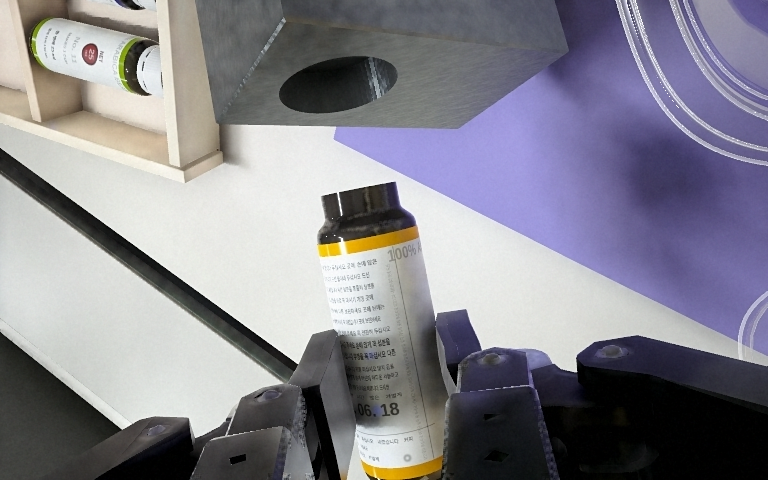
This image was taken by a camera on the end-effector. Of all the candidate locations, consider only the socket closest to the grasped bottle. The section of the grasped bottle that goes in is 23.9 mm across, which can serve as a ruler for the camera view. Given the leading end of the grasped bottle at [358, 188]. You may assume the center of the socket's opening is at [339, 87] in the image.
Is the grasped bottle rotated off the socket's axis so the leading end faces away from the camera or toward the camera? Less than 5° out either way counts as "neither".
toward

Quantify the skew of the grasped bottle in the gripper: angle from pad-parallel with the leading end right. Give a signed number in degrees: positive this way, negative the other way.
0

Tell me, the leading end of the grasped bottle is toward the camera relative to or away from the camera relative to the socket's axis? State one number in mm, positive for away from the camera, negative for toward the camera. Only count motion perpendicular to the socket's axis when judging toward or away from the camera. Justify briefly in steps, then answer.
Leading end at [358, 188], socket at [339, 87]
Gap along the axis ≈ 20.0 mm
Pushed straight in, it lands at [341, 110]
Its miss has a component of 23.6 px away from the camera
Scale that way ≈ 1.8 px/mm
Offset = 23.6 / 1.8 = 13.1 mm
Answer: 13.1
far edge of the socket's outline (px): [343, 110]
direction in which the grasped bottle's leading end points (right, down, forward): [-0.19, -0.98, -0.07]
